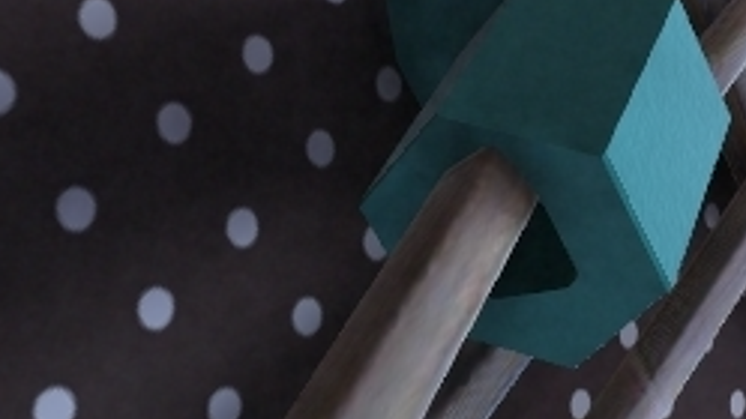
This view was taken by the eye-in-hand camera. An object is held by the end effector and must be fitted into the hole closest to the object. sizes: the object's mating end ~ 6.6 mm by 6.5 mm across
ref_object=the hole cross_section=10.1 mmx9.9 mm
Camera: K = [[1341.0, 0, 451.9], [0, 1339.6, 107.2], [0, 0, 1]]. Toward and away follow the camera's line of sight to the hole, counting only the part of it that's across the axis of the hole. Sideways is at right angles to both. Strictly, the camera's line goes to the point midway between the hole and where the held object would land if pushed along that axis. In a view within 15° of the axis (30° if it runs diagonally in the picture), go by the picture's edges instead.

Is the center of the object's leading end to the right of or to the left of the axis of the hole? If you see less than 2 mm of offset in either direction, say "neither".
Left

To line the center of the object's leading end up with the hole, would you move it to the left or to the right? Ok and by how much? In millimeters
Right, 3.7 mm

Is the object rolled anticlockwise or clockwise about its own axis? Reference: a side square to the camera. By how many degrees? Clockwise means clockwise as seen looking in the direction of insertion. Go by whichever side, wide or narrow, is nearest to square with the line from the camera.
Clockwise, 23.3 deg

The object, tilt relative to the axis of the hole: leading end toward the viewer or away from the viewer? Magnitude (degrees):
Away, 4.3 deg

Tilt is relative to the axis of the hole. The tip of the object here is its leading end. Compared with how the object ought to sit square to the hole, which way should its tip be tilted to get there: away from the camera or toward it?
Toward it

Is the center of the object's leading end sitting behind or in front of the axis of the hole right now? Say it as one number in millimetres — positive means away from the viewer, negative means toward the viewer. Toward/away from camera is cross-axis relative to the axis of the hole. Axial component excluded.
-5.6

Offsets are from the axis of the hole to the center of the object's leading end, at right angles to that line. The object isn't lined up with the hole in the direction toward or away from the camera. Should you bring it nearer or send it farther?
Farther

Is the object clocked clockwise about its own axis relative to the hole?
No

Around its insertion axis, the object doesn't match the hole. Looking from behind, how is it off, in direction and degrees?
Counter-clockwise by 16.4°

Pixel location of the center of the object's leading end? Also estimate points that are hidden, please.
(491, 185)

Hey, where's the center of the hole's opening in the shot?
(508, 248)

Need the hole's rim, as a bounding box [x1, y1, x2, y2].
[432, 191, 585, 301]

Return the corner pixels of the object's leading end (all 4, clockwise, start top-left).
(439, 172), (495, 137), (545, 197), (488, 230)

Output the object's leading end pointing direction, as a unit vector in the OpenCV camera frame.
[0.33, -0.48, 0.81]

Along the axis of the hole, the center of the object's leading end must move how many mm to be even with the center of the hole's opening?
0.3 mm

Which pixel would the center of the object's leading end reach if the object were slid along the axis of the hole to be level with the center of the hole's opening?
(492, 183)
